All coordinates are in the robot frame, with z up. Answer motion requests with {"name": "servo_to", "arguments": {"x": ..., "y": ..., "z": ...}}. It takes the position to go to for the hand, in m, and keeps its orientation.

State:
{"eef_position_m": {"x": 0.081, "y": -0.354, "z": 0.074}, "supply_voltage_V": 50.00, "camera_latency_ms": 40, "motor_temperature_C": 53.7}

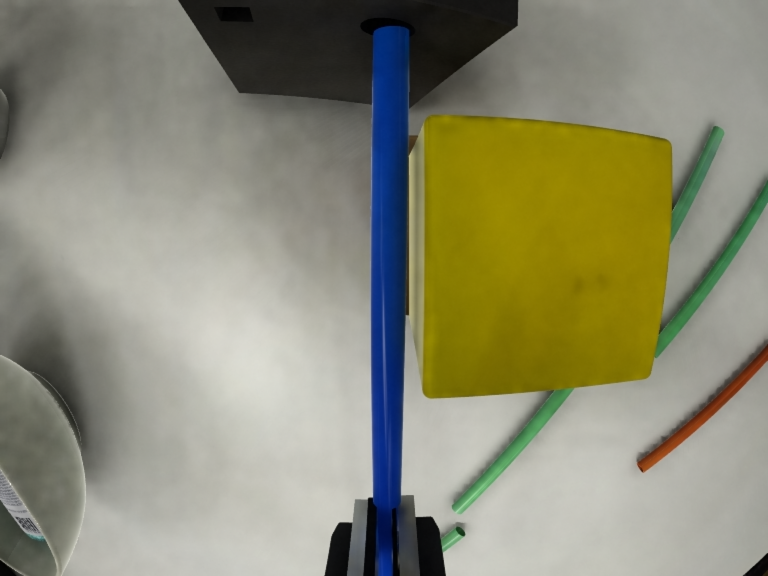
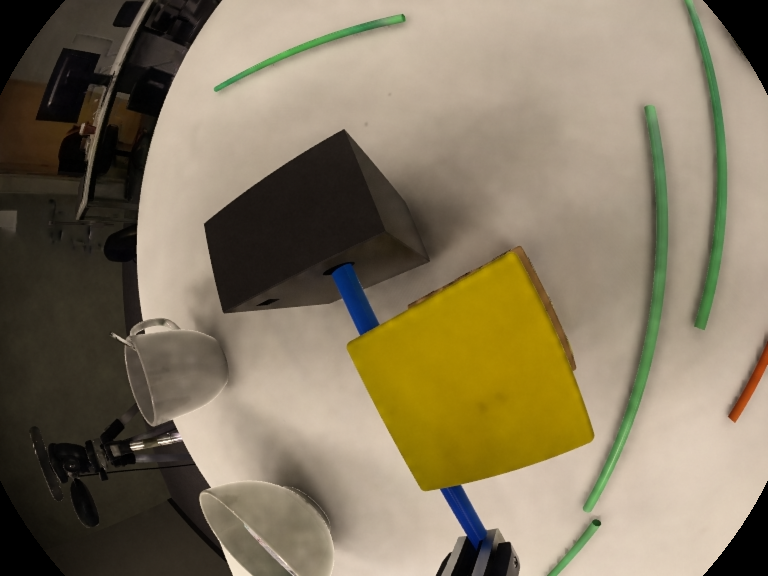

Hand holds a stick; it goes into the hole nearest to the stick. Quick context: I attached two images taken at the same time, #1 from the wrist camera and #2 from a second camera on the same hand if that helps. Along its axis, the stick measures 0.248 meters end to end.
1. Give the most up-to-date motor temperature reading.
53.7 C
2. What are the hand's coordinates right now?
{"x": 0.081, "y": -0.354, "z": 0.074}
